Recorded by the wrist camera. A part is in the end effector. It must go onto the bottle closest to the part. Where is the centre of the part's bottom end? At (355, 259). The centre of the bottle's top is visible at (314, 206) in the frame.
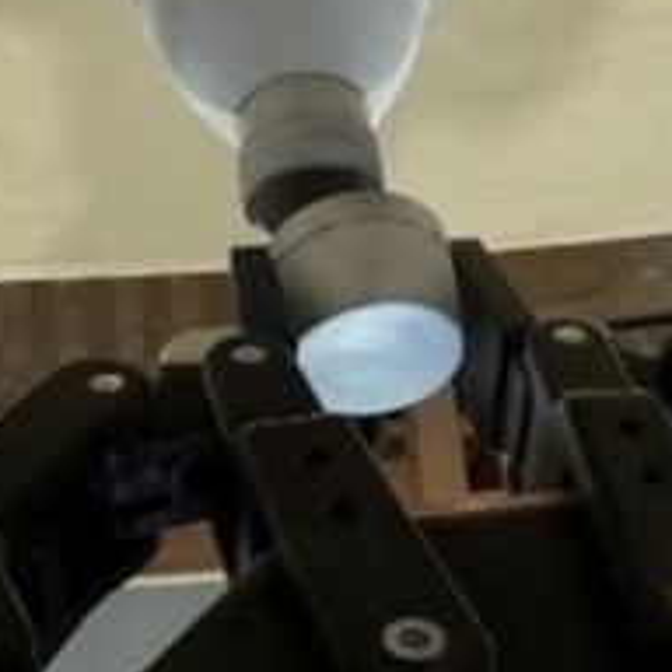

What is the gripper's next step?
Swing the part's tail end 8.2° away from the camera, pivoting on its leading end. Move the part 5.9 mm left and 3.1 mm towards the camera. Then slide it straight on.

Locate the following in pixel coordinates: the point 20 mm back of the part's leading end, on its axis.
(373, 348)

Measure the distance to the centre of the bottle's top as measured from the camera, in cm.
17.3 cm

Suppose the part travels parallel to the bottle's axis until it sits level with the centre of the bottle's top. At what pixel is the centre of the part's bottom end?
(348, 212)

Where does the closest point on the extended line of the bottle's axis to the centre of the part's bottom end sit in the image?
(320, 254)

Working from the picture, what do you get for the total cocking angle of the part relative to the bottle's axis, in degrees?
8.4°

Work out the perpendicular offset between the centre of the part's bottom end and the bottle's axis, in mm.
6.7 mm
